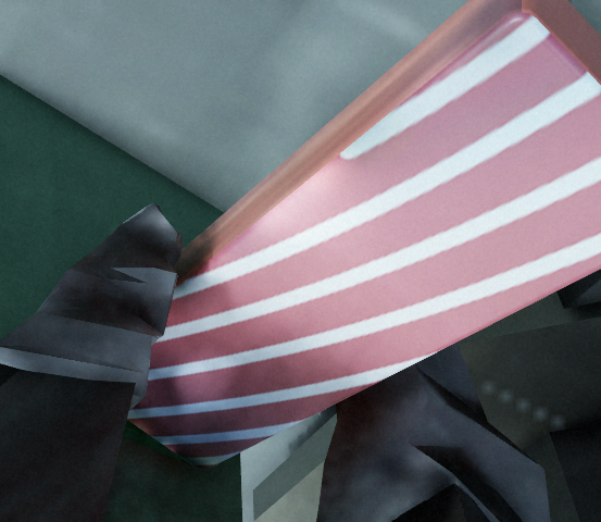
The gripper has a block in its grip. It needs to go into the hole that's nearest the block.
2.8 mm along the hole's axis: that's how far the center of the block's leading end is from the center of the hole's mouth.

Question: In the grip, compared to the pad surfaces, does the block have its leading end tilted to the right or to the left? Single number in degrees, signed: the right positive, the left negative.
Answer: -7

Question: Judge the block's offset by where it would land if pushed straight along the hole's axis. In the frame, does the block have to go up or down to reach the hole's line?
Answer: It has to go up in the frame.

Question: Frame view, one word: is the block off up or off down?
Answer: down

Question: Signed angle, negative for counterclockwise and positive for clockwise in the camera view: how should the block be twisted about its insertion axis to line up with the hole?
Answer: -16°

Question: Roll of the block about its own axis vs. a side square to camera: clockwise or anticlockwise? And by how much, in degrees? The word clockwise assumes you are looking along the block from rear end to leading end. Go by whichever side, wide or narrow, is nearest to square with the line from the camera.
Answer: 26° anticlockwise

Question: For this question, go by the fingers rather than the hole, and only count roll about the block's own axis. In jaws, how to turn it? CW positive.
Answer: -11°

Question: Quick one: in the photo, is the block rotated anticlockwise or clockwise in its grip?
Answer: It's rotated clockwise in its grip.

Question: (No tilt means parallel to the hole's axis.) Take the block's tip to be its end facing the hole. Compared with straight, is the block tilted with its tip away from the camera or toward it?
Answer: It's tilted with its tip away from the camera.

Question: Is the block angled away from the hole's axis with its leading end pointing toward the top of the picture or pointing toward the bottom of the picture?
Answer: Up

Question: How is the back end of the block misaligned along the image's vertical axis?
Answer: Tilted down
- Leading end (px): [149, 397]
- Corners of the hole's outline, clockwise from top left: [51, 310], [206, 383], [206, 471], [34, 401]
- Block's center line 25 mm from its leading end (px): [252, 327]
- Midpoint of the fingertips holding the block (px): [268, 281]
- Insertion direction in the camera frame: [-0.65, 0.54, 0.54]
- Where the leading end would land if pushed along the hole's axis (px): [138, 405]
